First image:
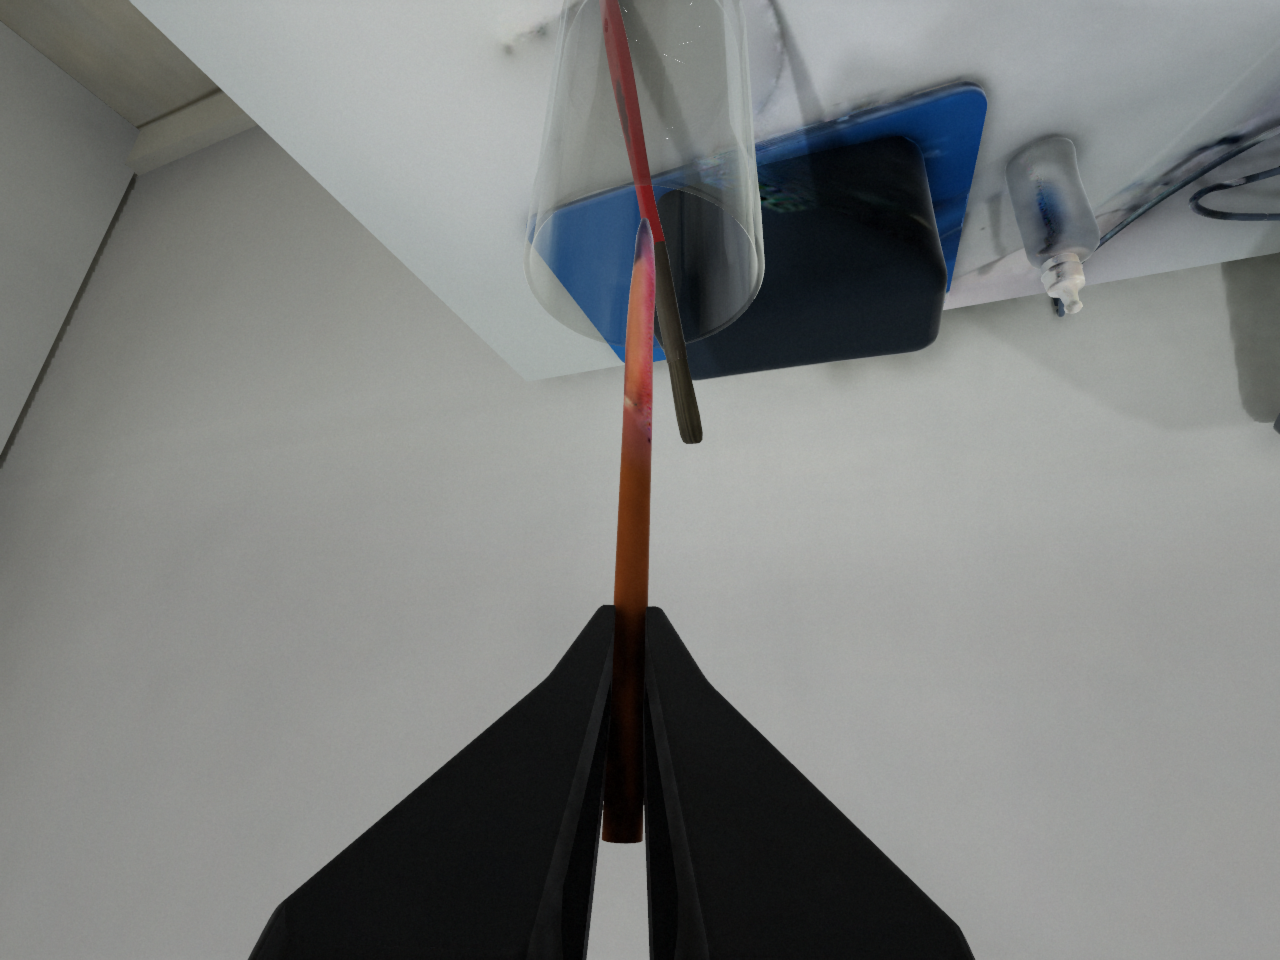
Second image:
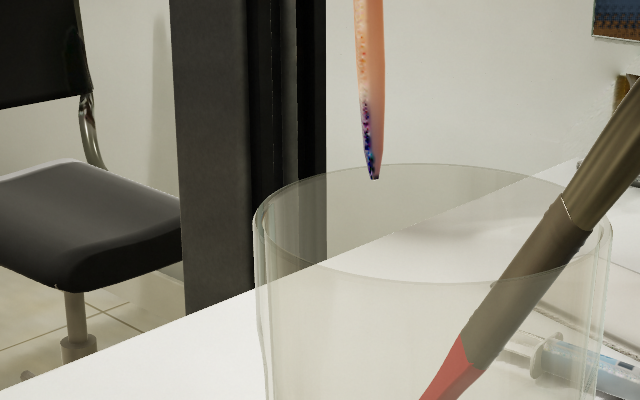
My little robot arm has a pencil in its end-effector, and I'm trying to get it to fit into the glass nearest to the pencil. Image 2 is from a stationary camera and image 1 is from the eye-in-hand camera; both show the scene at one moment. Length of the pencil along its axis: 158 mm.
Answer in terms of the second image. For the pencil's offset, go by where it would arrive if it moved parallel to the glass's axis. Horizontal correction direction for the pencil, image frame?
right

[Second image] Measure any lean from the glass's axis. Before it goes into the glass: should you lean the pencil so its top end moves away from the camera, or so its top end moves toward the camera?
toward

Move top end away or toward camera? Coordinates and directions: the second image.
toward

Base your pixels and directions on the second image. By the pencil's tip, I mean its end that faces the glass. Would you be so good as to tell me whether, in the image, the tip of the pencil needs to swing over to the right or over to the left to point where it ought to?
It needs to swing 2° over to the left.

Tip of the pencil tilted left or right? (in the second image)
Right

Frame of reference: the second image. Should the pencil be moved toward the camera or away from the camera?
toward the camera

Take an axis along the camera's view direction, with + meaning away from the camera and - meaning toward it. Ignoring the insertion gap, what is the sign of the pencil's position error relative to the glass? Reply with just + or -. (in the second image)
+

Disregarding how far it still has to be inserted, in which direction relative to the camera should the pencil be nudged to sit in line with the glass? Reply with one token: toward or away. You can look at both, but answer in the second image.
toward
